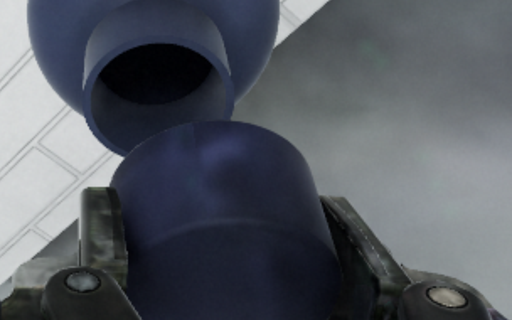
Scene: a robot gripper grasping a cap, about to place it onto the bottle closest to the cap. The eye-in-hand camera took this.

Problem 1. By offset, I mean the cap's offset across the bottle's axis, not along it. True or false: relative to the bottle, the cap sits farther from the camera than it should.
True
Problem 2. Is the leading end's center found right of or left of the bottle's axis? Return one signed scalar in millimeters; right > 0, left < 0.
+8.8
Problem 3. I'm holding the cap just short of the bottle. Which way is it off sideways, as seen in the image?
Right.
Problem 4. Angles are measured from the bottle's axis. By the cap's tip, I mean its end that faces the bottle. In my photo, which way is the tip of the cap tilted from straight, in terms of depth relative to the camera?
Toward the camera
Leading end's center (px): (208, 194)
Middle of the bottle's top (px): (157, 103)
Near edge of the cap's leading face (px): (201, 118)
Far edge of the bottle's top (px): (165, 164)
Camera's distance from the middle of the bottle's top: 19.7 cm
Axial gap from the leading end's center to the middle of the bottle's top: 31.2 mm
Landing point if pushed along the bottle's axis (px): (196, 115)
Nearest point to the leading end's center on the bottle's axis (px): (163, 181)
